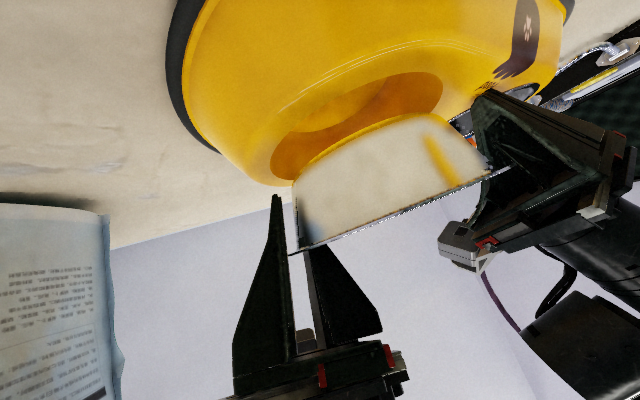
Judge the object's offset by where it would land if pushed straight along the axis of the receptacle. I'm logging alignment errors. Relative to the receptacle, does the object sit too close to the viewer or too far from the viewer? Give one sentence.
It sits too close to the viewer.
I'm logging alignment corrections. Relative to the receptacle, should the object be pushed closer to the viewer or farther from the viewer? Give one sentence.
It should be pushed farther from the viewer.
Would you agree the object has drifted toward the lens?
Yes
